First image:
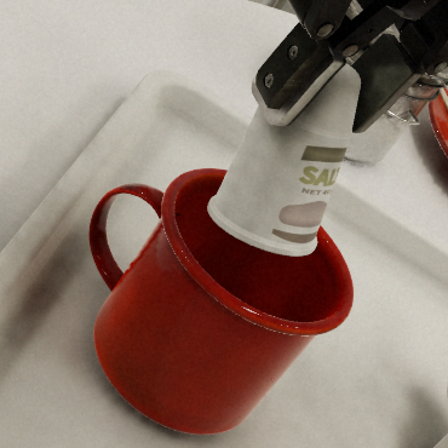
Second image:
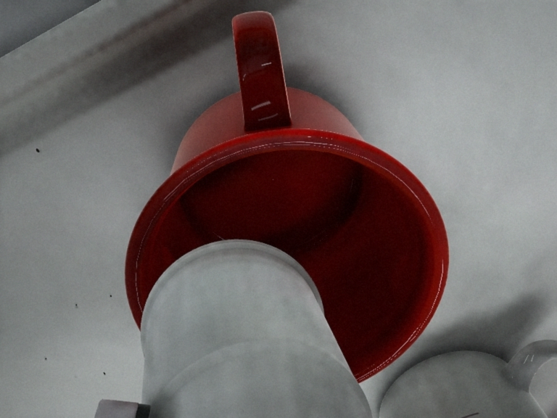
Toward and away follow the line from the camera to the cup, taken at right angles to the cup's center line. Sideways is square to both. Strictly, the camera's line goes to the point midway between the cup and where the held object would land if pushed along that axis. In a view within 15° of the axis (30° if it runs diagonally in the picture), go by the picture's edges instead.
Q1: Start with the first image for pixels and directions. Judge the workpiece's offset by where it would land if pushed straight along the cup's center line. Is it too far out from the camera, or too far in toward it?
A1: Too far in toward the camera, 15.1 mm.

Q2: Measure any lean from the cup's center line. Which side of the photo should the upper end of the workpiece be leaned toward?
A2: The right.

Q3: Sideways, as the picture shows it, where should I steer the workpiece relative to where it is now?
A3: Further right

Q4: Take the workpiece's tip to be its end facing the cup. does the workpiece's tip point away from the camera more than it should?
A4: no

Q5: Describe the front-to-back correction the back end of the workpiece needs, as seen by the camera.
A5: Leaning toward the camera

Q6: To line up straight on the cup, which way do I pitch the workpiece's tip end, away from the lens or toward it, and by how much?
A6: Away from the lens, 10°
